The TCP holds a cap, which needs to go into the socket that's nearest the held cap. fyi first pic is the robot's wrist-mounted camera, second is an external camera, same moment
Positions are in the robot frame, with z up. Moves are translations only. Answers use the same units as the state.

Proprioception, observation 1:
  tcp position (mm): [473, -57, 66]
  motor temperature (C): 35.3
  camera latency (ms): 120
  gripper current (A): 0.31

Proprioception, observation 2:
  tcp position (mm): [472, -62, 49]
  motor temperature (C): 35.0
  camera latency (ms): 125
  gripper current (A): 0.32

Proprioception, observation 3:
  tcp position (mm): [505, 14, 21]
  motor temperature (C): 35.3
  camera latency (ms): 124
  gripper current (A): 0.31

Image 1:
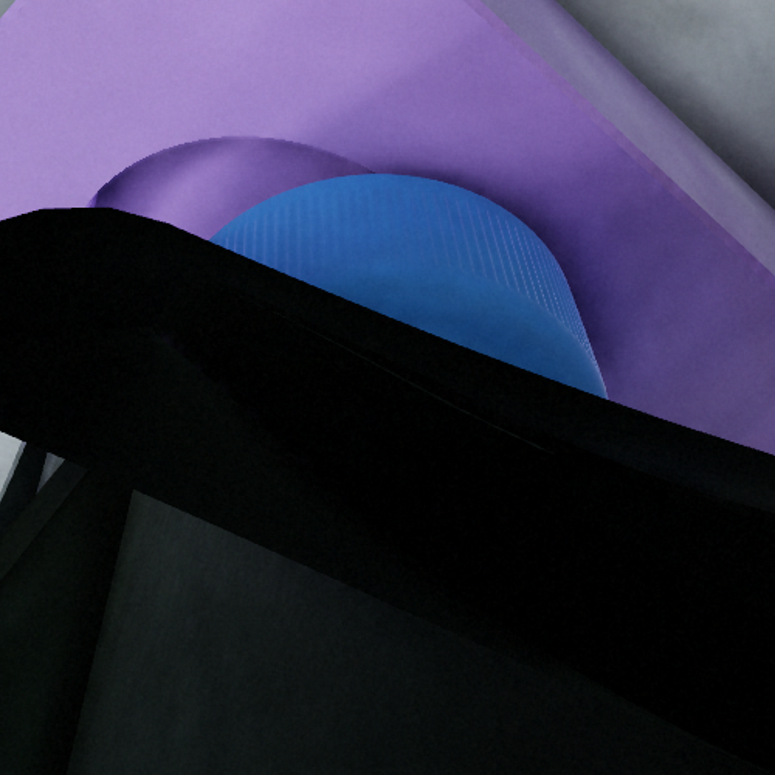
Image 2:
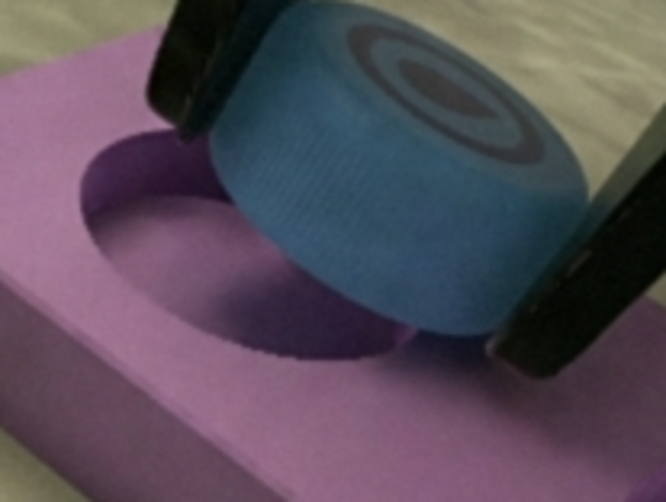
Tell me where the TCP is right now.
[505, 14, 21]
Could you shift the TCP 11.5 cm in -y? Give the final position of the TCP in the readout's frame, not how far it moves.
[505, -101, 21]
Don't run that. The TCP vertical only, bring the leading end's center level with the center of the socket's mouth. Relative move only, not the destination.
[0, 0, -4]
